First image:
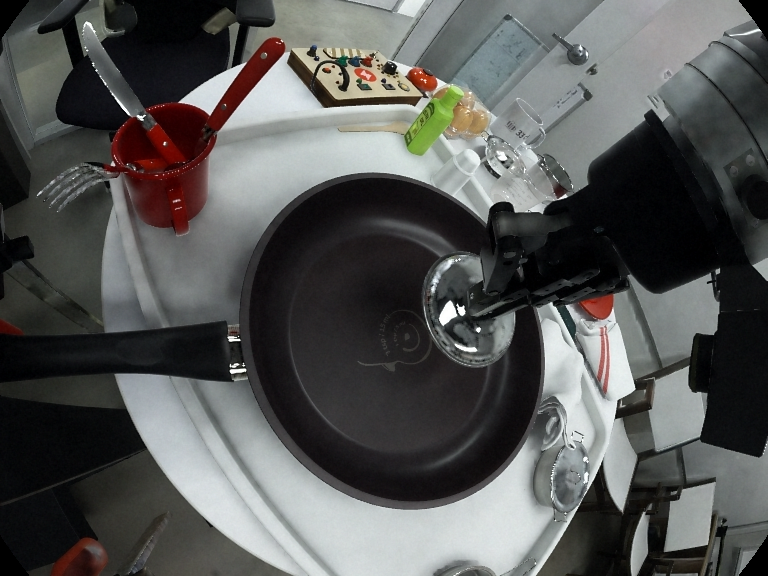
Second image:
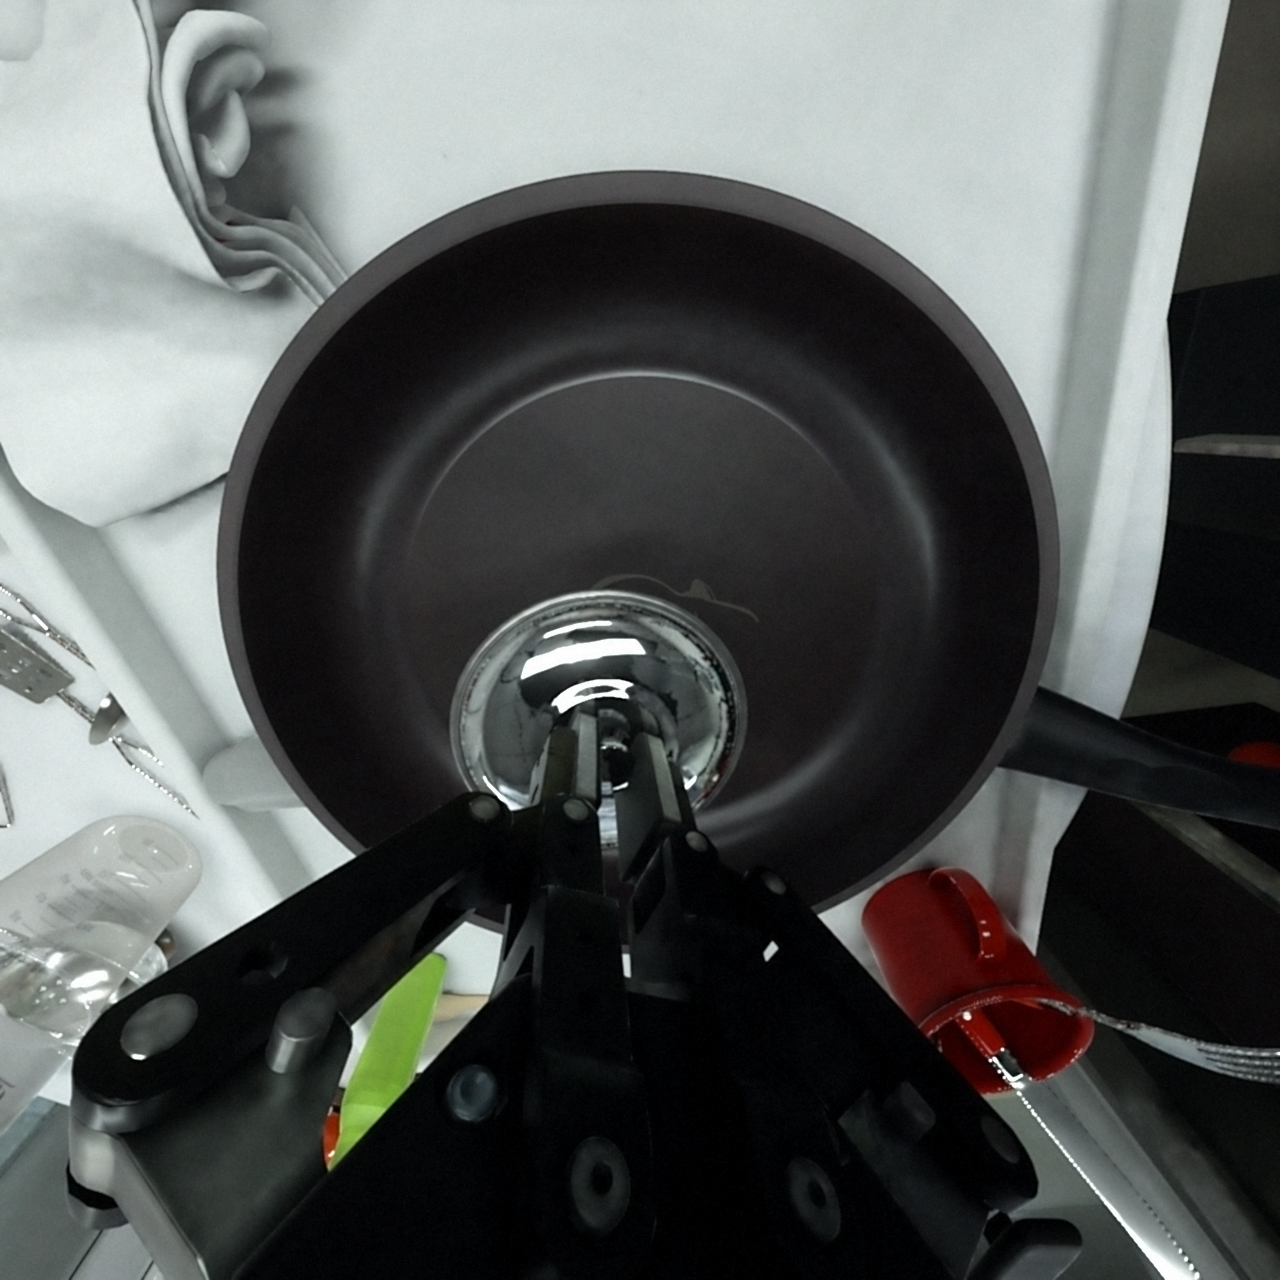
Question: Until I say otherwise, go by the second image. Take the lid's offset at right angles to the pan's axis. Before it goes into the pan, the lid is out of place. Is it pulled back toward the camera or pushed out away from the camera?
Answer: Pulled back
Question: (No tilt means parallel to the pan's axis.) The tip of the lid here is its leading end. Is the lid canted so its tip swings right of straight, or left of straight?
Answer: Left
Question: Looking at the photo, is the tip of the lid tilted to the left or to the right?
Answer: To the left.
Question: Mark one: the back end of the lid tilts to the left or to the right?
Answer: right
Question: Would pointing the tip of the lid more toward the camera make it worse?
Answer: No
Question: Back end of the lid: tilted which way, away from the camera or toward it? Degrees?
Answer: Toward the camera, 4°
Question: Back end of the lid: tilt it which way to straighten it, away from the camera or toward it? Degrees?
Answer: Away from the camera, 4°
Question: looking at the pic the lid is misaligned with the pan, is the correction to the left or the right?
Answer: to the right
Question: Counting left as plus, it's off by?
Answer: 14.1 mm
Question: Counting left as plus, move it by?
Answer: -14.1 mm
